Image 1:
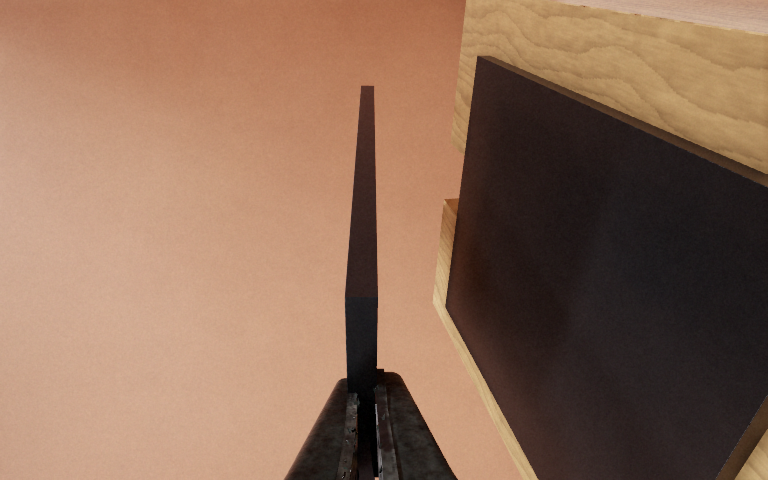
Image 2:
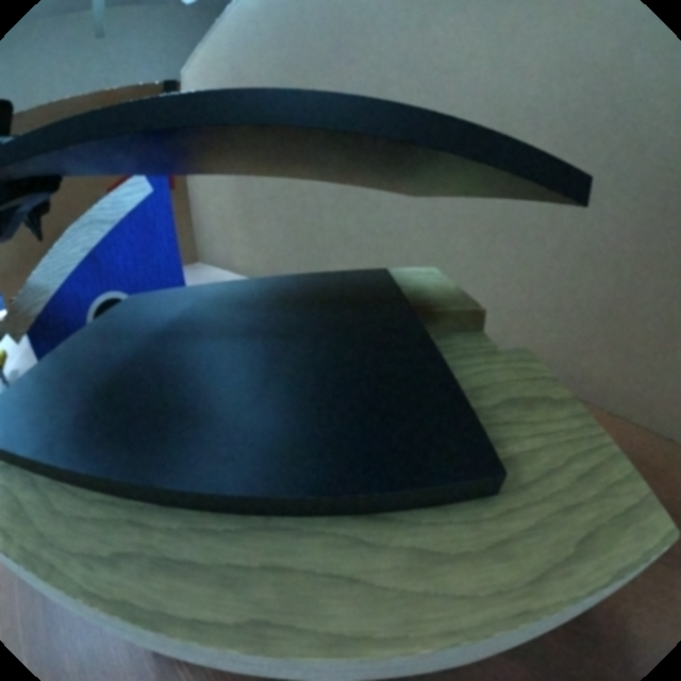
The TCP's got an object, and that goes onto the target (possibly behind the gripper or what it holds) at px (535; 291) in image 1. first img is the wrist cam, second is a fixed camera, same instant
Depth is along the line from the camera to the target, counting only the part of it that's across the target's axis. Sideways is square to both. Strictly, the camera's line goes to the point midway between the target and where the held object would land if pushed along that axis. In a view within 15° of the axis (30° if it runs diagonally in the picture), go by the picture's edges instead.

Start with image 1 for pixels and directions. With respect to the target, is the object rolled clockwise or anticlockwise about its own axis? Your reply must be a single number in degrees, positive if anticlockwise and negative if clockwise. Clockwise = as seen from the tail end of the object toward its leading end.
-1
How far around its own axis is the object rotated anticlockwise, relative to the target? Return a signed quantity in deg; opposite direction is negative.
-1
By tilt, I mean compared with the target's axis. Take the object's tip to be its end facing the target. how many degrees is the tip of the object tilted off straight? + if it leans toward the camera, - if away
+10°
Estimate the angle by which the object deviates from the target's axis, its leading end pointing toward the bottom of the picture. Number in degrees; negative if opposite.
6
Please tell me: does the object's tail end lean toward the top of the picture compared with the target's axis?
Yes
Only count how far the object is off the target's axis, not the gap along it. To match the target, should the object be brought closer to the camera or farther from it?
Closer
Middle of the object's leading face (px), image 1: (373, 310)
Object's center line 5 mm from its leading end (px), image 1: (357, 310)
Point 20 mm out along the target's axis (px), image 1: (473, 298)
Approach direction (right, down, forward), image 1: [0.97, -0.08, 0.21]
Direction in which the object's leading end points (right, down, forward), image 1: [1.00, 0.01, 0.03]
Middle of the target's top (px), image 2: (195, 330)
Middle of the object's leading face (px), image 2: (241, 165)
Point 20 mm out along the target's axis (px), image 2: (180, 265)
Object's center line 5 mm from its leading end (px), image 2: (243, 149)
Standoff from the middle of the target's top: 46 mm
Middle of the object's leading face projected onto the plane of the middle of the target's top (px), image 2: (259, 307)
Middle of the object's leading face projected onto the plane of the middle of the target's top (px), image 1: (502, 296)
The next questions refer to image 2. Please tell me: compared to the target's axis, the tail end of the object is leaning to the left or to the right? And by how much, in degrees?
Right, 11 deg
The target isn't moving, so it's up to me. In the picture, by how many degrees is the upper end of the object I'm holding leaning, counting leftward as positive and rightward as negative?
-11°
